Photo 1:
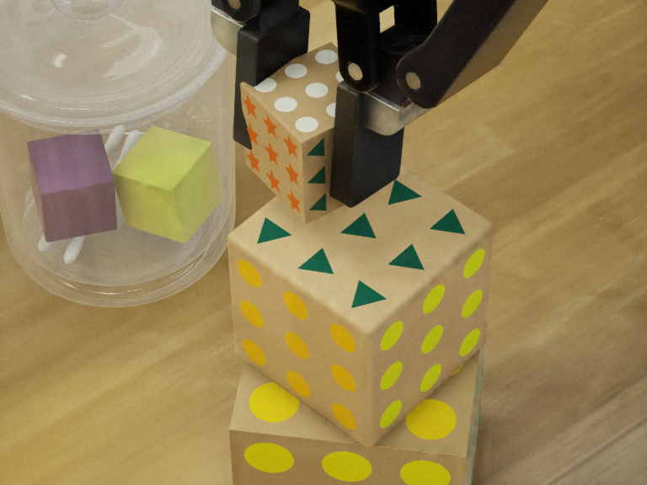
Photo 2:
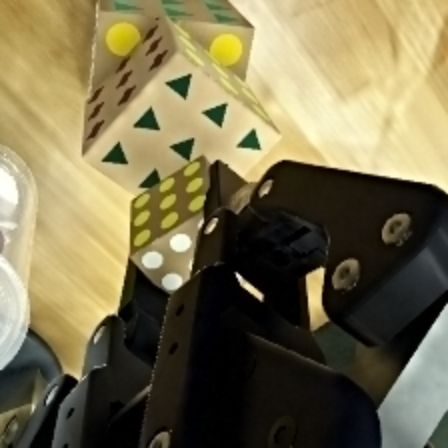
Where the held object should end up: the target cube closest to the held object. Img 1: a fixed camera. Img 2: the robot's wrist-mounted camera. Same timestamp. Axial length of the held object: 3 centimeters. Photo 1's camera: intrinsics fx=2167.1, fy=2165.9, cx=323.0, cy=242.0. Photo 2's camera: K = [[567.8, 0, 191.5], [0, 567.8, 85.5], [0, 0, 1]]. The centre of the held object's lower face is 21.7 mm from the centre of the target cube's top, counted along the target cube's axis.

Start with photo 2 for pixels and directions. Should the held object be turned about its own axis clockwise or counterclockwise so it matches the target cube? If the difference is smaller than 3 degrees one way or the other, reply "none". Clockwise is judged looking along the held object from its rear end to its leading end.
counterclockwise
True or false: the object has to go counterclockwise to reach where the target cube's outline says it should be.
True.
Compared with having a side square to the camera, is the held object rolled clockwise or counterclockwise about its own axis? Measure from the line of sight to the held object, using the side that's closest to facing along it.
counterclockwise
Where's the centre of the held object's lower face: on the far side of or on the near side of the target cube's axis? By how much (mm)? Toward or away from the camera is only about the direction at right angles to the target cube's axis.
far side, 10.7 mm
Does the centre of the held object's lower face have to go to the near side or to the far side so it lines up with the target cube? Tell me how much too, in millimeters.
near side, 10.7 mm
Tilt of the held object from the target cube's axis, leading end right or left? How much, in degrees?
right, 4 degrees
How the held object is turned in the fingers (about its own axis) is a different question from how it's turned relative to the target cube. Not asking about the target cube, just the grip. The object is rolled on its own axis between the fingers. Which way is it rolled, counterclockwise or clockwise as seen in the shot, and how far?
Clockwise, 14°
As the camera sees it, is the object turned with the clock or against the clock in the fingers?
with
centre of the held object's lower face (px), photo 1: [319, 173]
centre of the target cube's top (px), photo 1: [360, 227]
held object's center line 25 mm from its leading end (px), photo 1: [316, 103]
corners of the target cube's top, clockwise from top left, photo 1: [225, 233], [353, 131], [495, 222], [368, 332]
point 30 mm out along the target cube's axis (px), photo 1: [360, 153]
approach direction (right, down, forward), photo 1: [0.01, 0.67, 0.75]
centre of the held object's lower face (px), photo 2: [191, 207]
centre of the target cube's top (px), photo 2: [184, 148]
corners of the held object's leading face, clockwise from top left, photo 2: [130, 200], [203, 153], [250, 214], [180, 257]
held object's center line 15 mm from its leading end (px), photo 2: [195, 234]
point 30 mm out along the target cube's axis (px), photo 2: [197, 191]
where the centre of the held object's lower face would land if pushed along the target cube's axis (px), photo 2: [182, 175]
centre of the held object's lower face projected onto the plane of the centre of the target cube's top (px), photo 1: [320, 226]
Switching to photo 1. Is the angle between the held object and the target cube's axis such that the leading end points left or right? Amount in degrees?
right, 1 degree
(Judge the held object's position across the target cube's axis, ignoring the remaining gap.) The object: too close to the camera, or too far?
Too far
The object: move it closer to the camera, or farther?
Closer
